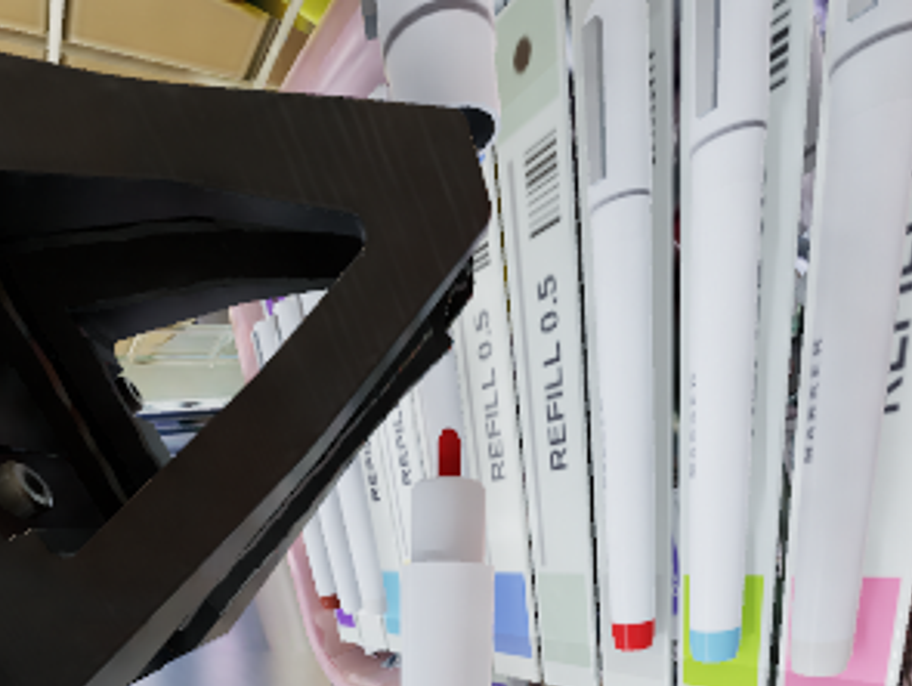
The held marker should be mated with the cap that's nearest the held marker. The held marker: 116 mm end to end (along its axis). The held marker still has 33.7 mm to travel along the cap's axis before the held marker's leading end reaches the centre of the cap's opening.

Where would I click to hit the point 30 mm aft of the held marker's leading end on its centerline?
x=446, y=653

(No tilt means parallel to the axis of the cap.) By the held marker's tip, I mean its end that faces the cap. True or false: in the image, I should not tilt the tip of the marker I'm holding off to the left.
False

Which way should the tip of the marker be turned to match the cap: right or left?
Left

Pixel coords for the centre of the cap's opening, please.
x=450, y=138

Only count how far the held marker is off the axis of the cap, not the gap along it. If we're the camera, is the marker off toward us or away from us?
toward us

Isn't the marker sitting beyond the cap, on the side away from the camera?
No

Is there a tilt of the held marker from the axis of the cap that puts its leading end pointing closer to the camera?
no

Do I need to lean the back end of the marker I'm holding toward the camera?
No.

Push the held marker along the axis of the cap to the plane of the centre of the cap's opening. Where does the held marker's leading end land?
x=400, y=104

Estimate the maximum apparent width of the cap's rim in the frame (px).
93 px

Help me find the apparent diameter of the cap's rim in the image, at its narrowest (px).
55 px

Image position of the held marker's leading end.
x=449, y=427

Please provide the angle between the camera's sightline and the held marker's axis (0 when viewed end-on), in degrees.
72.9°

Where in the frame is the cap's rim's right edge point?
x=495, y=126
